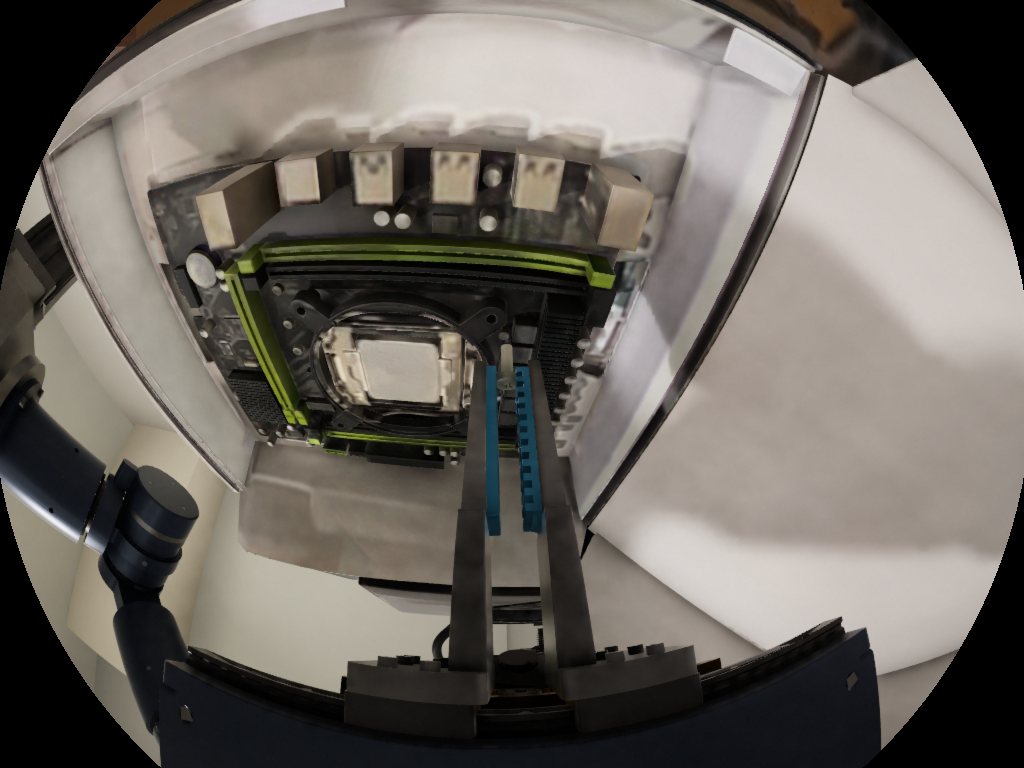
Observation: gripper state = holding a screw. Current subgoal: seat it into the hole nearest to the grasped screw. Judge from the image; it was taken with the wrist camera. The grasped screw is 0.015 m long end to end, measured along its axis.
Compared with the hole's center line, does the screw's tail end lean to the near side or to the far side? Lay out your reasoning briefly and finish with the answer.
If it were straight, the screw would be seen about 42° from end-on
It's seen about 56° from end-on
Its tail end leans 56 - 42 = 14° to the far side, so its leading end points to the near side
So: far side
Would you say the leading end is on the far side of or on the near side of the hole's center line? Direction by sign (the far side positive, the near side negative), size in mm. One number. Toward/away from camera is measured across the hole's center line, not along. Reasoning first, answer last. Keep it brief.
Leading end at (506, 346), hole at (491, 319)
Gap along the axis ≈ 17.8 mm
Pushed straight in, it lands at (505, 314)
Its miss has a component of 4.7 px to the near side
Scale that way ≈ 2.09 px/mm
Offset = 4.7 / 2.09 = 2.2 mm
So: -2.2
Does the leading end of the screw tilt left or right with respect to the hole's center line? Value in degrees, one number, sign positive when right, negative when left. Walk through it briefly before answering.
Leading end at (506, 346)
10 mm back along its center line: (507, 371)
If it were straight, that would be at (506, 366)
The difference has a component of 0.4 px right
At about 3.09 px/mm, that's 0.4 / 3.09 = 0.1 mm
Its tail end leans asin(0.1 / 10) = 1° that way, so its leading end points left
So: -1
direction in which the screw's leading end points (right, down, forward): [-0.03, -0.88, 0.47]
